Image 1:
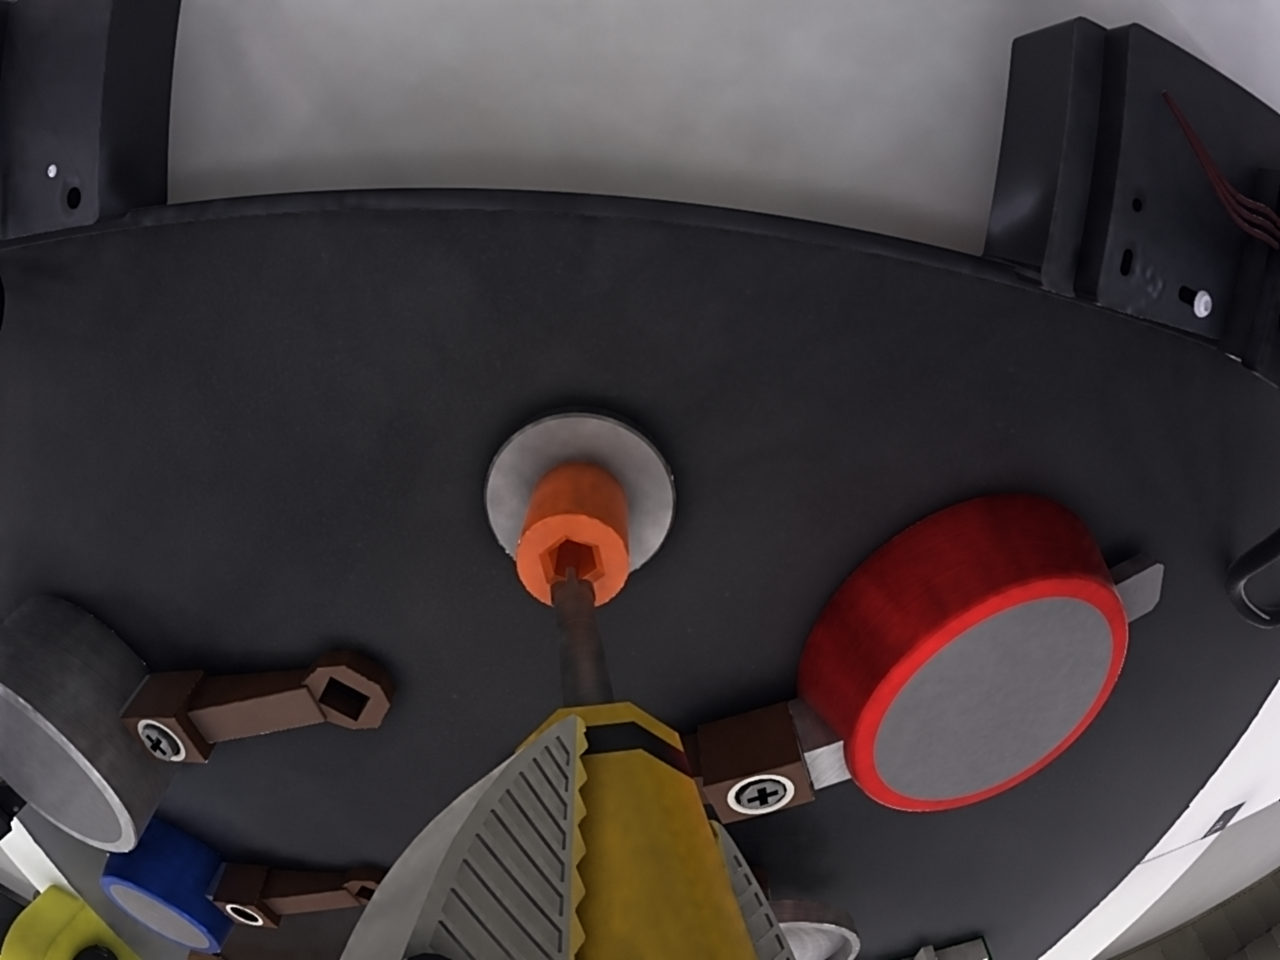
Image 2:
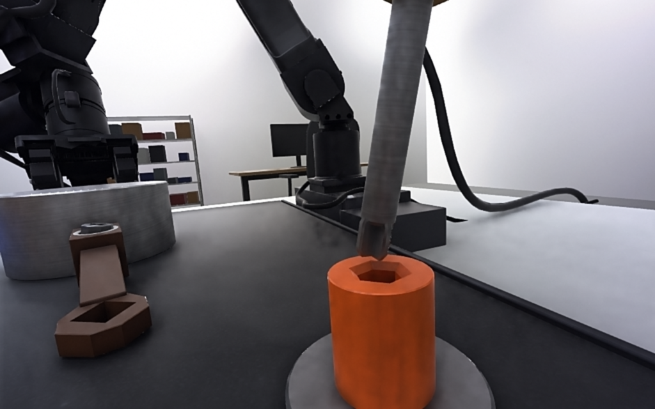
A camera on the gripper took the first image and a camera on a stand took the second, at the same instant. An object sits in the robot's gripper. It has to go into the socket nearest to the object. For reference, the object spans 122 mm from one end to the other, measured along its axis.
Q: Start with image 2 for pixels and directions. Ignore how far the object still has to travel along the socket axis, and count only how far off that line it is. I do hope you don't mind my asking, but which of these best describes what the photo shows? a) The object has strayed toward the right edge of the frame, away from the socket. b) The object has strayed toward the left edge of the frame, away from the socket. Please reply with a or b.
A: b
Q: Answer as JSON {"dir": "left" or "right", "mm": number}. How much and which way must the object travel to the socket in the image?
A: {"dir": "right", "mm": 1.8}
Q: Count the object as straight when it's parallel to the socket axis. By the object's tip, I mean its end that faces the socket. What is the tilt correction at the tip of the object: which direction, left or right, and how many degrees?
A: Right, 11°
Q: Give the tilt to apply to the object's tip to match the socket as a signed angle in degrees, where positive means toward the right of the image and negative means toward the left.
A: +11°
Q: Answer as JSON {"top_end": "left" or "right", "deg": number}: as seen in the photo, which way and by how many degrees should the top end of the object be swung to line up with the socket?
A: {"top_end": "left", "deg": 11}
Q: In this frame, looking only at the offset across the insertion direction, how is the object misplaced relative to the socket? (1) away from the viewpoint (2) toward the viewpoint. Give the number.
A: 2
